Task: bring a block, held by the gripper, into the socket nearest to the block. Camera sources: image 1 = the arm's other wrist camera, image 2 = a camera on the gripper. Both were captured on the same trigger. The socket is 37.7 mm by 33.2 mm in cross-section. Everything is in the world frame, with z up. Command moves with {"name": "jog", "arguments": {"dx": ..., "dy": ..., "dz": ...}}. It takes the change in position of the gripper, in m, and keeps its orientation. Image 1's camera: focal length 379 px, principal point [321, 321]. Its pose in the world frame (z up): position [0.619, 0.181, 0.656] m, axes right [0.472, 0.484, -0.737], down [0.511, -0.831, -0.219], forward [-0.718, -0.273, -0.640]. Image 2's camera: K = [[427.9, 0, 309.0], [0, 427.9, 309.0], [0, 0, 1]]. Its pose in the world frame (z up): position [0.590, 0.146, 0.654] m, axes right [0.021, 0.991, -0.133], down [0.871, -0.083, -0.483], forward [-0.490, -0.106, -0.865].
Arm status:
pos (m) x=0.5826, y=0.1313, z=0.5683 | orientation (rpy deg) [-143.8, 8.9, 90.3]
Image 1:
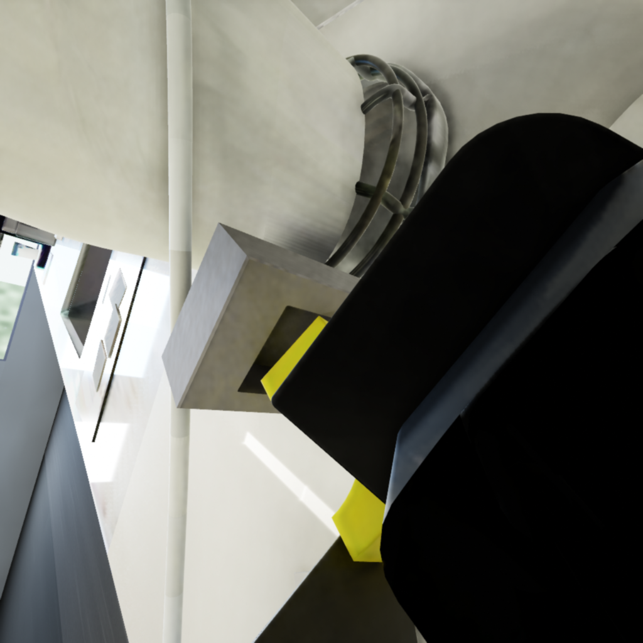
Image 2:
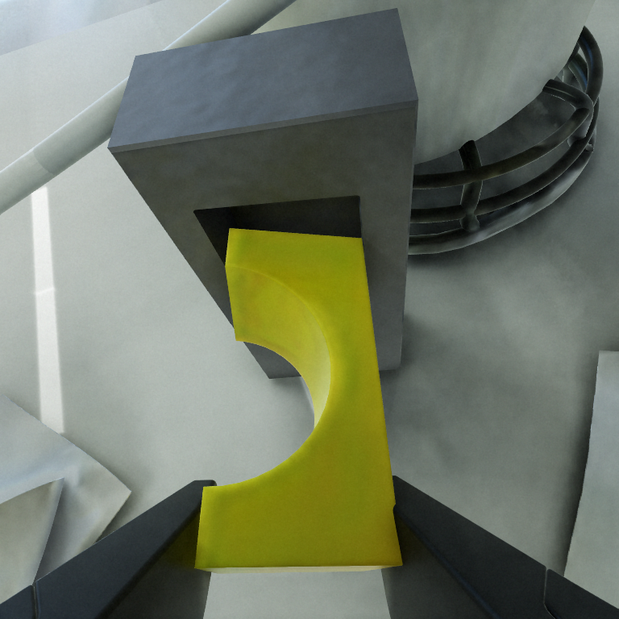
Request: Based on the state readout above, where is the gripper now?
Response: x=0.5826, y=0.1313, z=0.5683
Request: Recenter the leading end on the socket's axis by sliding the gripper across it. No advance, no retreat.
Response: {"name": "jog", "arguments": {"dx": 0.0000, "dy": 0.0007, "dz": 0.0059}}
